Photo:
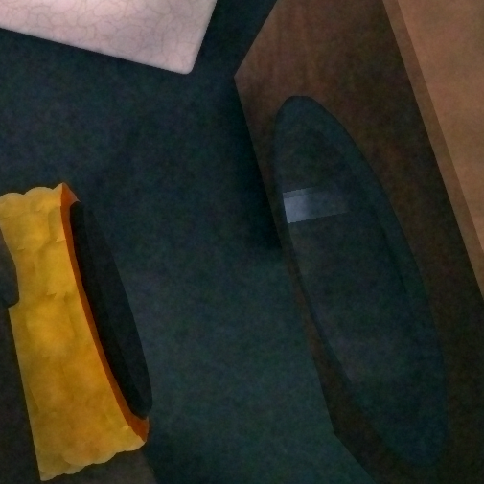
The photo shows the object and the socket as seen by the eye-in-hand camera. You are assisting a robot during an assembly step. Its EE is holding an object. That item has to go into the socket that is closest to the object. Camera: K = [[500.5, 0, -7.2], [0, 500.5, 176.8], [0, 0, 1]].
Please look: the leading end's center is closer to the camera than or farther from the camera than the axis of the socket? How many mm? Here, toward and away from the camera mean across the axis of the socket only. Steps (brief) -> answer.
Leading end at (118, 300), socket at (335, 265)
Gap along the axis ≈ 27.1 mm
Pushed straight in, it lands at (350, 263)
Its miss has a component of 15.6 px closer to the camera
Scale that way ≈ 2.6 px/mm
Offset = 15.6 / 2.6 = 6.0 mm
Final answer: closer, 6.0 mm
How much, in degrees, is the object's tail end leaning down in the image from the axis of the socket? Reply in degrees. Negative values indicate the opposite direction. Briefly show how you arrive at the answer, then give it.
Leading end at (118, 300)
10 mm back along its center line: (47, 319)
If it were straight, that would be at (45, 312)
The difference has a component of 7.6 px down in the image
At about 7.58 px/mm, that's 7.6 / 7.58 = 1.0 mm
Its tail end leans asin(1.0 / 10) = 6° that way, so its leading end points up in the image
Final answer: 6
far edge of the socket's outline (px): (300, 271)
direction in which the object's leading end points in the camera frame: [0.91, -0.33, -0.26]
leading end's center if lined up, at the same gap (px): (122, 300)
